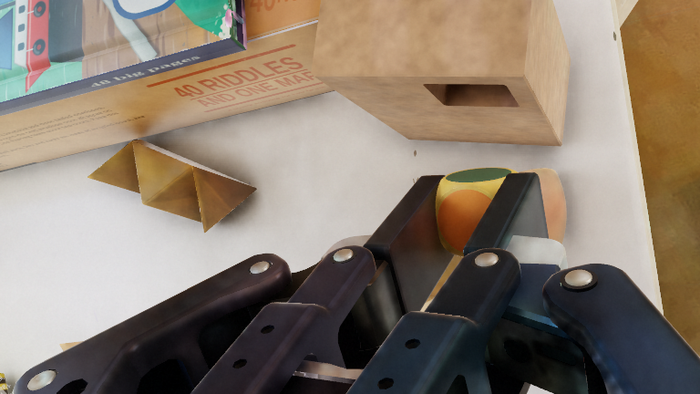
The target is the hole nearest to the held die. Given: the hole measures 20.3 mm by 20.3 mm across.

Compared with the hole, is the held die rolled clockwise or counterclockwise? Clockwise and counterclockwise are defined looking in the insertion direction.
counterclockwise

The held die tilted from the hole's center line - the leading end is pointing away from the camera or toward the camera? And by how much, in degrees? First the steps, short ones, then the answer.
If it were straight, the held die would be seen about 82° from end-on
It's seen about 102° from end-on
Its back end leans 102 - 82 = 20° away from the camera, so its leading end points toward the camera
=> 20 degrees toward

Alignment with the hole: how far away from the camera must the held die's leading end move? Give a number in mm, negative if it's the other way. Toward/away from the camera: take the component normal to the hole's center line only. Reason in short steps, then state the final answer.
Leading end at (478, 174), hole at (472, 95)
Gap along the axis ≈ 19.1 mm
Pushed straight in, it lands at (486, 101)
Its miss has a component of 4.0 px away from the camera
Scale that way ≈ 1.03 px/mm
Offset = 4.0 / 1.03 = 3.9 mm
=> -3.9

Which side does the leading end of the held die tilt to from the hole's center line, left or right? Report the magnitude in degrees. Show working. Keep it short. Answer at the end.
Leading end at (478, 174)
10 mm back along its center line: (481, 212)
If it were straight, that would be at (474, 213)
The difference has a component of 7.9 px right
At about 4.02 px/mm, that's 7.9 / 4.02 = 2.0 mm
Its back end leans asin(2.0 / 10) = 12° that way, so its leading end points left
=> 12 degrees left
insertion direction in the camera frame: [0.13, -0.99, 0.09]
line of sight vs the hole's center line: 75 degrees
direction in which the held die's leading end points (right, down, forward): [-0.13, -0.97, -0.22]
